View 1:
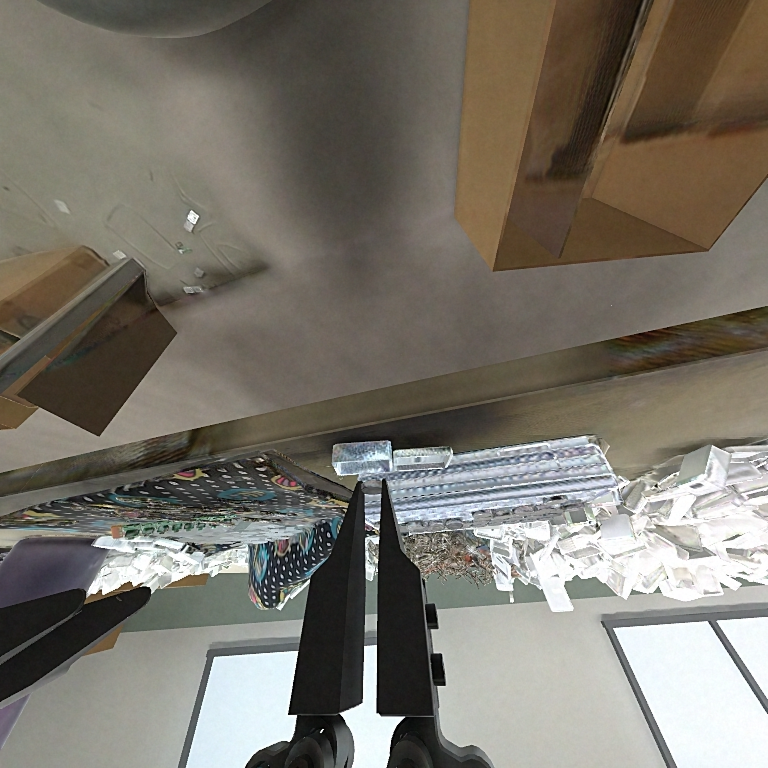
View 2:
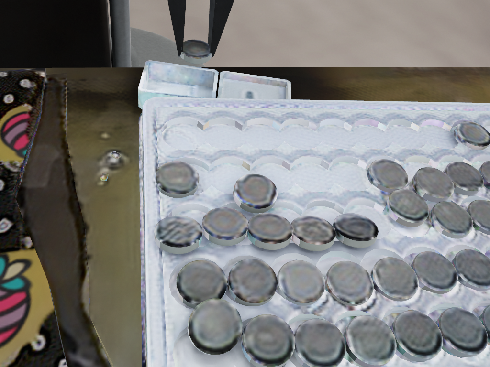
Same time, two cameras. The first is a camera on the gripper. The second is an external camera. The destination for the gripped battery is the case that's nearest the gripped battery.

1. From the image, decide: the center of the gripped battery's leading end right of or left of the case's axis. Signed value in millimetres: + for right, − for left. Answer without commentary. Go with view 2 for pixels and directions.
5
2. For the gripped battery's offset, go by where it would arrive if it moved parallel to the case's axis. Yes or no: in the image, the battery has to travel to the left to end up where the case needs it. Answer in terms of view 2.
Yes
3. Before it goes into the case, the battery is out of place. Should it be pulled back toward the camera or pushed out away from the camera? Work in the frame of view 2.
Pulled back
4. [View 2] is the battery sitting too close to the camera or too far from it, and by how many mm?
too far from the camera, 3 mm
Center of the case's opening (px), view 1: (363, 467)
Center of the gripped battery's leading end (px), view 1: (373, 483)
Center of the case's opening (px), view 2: (179, 80)
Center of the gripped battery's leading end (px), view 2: (195, 55)
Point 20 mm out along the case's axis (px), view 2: (182, 32)
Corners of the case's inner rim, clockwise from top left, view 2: (148, 62), (215, 71), (211, 98), (141, 89)
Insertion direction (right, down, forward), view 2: [-0.15, 0.63, 0.76]
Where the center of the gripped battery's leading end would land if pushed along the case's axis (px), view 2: (193, 75)
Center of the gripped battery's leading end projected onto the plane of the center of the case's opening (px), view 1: (373, 463)
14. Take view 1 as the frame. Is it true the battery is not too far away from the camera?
Yes
